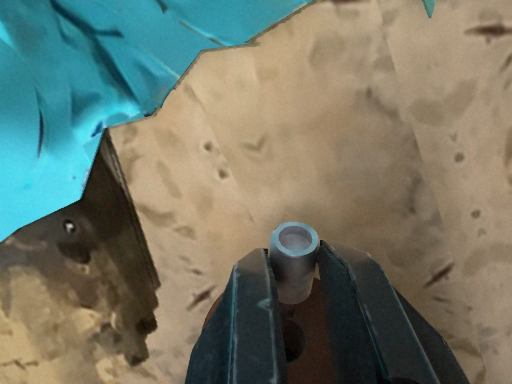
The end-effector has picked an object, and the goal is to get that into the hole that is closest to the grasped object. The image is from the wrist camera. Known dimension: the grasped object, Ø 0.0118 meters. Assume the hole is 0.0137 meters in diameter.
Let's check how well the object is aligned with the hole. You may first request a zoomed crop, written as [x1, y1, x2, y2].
[180, 174, 390, 384]
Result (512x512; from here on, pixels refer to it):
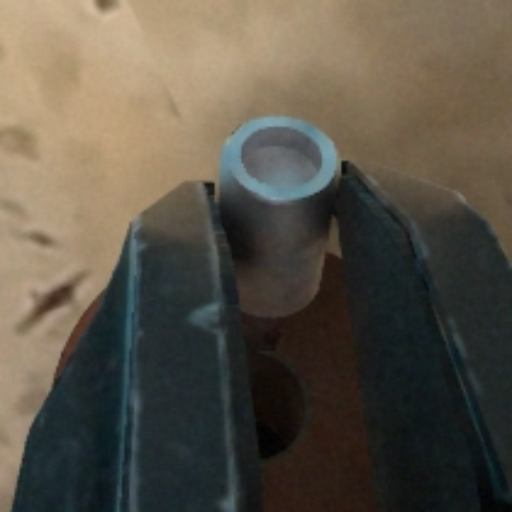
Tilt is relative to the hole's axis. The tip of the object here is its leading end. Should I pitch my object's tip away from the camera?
Yes.
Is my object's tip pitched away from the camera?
No.
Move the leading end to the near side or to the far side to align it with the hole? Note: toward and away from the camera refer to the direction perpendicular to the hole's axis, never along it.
near side
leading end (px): (257, 348)
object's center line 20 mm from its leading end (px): (269, 249)
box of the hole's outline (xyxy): [194, 351, 305, 459]
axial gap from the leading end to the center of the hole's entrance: 6.3 mm
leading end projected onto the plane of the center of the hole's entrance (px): (254, 372)
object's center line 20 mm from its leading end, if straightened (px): (266, 261)
